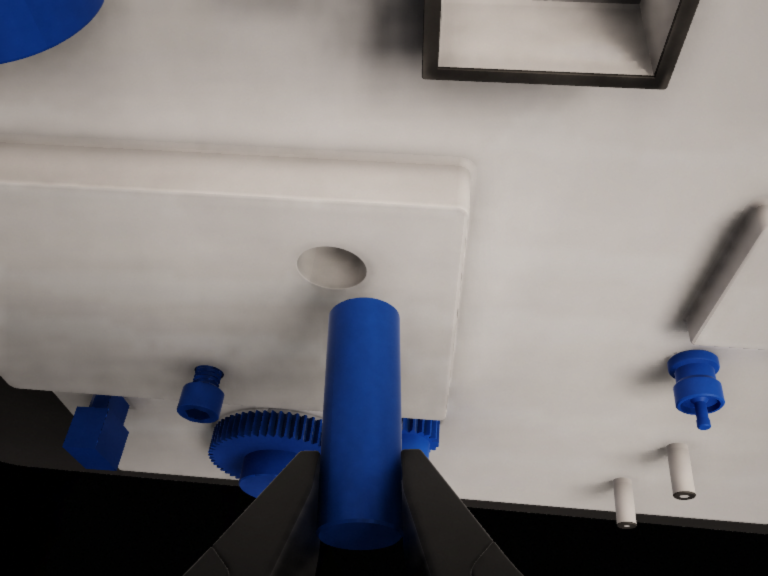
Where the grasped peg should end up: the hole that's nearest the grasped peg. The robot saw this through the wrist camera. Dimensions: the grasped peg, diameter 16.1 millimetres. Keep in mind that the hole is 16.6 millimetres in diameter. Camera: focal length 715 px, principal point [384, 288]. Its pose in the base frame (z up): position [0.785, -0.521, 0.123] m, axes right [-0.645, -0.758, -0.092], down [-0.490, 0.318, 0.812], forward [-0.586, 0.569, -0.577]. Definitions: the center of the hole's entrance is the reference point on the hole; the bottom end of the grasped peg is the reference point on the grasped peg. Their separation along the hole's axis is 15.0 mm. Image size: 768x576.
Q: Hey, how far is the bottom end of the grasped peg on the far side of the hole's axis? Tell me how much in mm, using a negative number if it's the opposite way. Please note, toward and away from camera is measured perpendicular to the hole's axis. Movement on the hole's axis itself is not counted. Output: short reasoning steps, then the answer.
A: Leading end at [364, 317], hole at [331, 268]
Gap along the axis ≈ 15.0 mm
Pushed straight in, it lands at [371, 265]
Its miss has a component of 9.8 px closer to the camera
Scale that way ≈ 2.47 px/mm
Offset = 9.8 / 2.47 = 4.0 mm
Final answer: -4.0

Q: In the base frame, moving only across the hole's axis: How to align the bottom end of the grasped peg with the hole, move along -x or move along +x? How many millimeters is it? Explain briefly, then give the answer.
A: Move right ≈ -9.3 mm, along [-0.74, -0.67, 0.00]
Move farther from the camera ≈ 4.0 mm, along [-0.67, 0.74, 0.00]
x: -9.3 × -0.74 + 4.0 × -0.67 = 4.2 mm
Final answer: +x, 4.2 mm

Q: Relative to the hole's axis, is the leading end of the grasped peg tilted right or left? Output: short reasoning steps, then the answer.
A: Leading end at [364, 317]
30 mm back along its center line: [361, 438]
If it were straight, that would be at [348, 441]
The difference has a component of 12.7 px right
At about 4.95 px/mm, that's 12.7 / 4.95 = 2.6 mm
Its rear end leans asin(2.6 / 30) = 5° that way, so its leading end points left
Final answer: left

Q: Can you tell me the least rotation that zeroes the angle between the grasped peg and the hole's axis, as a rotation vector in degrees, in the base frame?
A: [-6, 2, 0]

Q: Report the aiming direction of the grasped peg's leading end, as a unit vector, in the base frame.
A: [0.03, 0.10, -0.99]
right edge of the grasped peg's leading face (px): [399, 320]
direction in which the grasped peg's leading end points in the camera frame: [0.00, -0.79, 0.61]
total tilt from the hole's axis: 6°
